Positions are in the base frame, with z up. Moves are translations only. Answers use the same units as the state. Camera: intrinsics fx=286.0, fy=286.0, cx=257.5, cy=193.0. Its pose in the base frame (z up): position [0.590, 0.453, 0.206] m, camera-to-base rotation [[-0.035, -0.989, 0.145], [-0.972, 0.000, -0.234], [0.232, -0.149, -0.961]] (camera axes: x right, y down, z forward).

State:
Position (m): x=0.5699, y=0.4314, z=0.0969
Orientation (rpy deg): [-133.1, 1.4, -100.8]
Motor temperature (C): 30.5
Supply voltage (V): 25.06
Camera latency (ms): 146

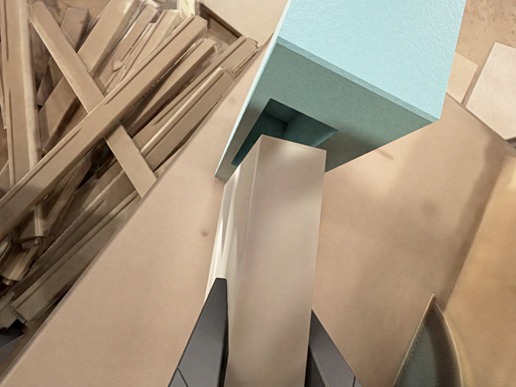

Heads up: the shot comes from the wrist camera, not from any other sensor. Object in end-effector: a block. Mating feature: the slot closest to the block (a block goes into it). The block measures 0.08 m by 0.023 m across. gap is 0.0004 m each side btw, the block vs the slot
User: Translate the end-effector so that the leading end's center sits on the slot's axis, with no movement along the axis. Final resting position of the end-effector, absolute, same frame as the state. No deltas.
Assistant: x=0.5704, y=0.4326, z=0.1040

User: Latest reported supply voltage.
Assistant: 25.06 V
